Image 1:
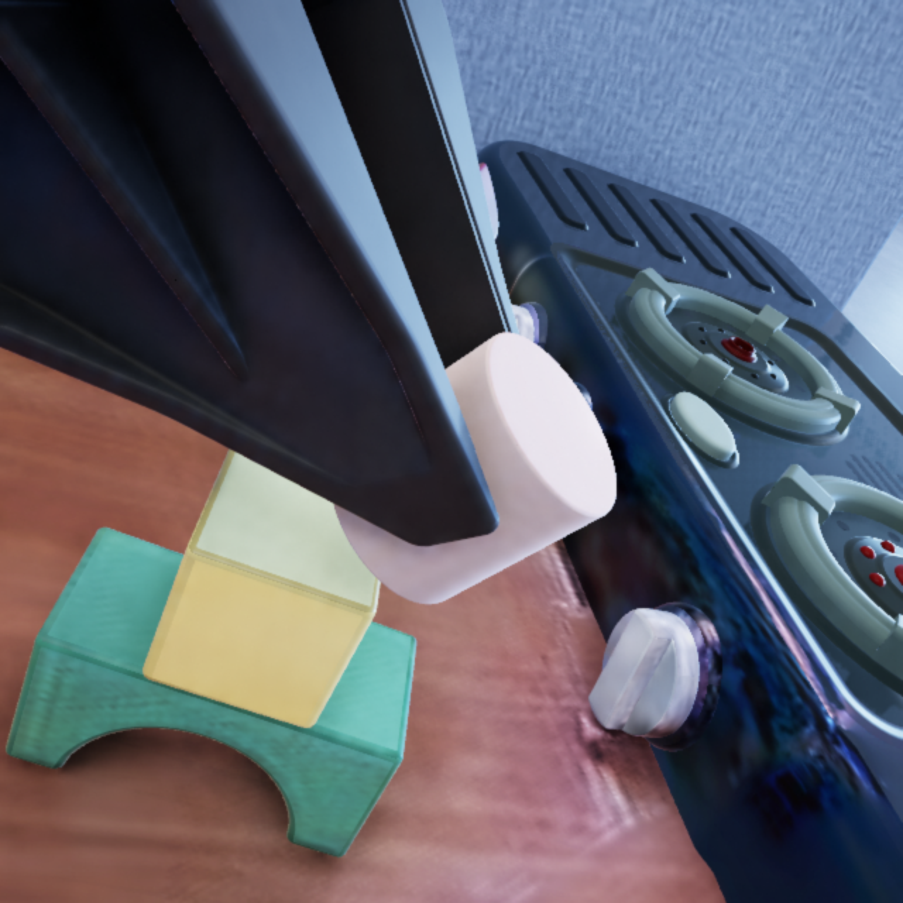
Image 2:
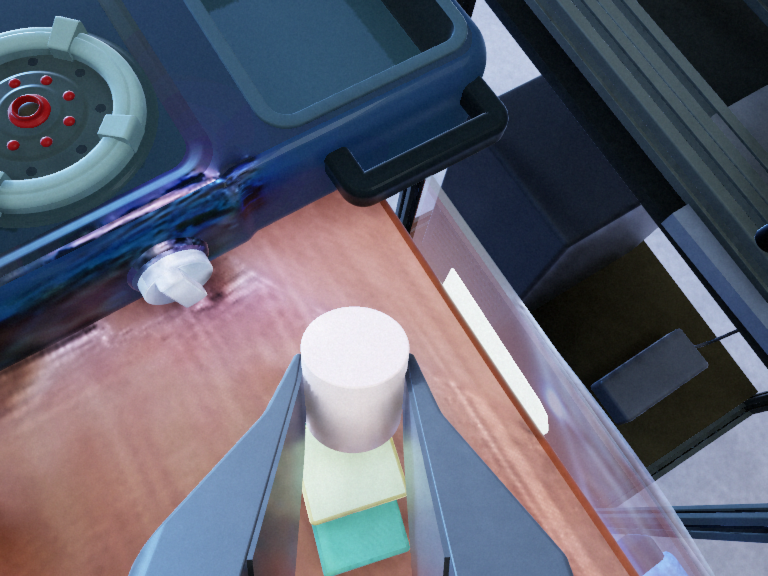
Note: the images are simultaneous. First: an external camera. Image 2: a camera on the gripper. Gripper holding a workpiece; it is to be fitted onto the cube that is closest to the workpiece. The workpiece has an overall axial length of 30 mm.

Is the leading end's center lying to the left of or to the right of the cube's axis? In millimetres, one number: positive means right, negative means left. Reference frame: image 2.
1.0

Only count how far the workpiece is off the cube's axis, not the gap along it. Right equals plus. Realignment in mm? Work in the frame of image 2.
-1.0 mm

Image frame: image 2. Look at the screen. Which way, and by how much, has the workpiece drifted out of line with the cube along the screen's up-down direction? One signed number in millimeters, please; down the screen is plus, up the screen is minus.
-13.7 mm

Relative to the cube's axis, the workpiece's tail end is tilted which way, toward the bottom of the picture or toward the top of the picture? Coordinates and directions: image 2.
up
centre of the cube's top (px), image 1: [300, 518]
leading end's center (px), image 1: [398, 516]
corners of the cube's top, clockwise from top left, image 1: [232, 433], [395, 493], [378, 615], [185, 550]
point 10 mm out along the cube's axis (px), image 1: [321, 471]
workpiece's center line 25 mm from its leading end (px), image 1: [528, 438]
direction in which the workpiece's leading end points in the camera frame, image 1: [-0.74, 0.47, 0.48]
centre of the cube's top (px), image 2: [347, 462]
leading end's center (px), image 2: [353, 411]
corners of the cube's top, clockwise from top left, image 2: [285, 430], [381, 401], [411, 494], [311, 528]
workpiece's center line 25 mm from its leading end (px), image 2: [354, 356]
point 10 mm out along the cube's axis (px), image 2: [348, 459]
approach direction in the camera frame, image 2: [-0.08, 0.35, 0.93]
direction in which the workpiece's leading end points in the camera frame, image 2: [-0.06, 0.73, 0.68]
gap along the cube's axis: 10.6 mm
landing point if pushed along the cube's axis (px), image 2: [351, 416]
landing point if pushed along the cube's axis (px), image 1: [373, 566]

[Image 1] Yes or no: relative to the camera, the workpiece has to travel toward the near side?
No

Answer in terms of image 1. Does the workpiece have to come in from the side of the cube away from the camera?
No
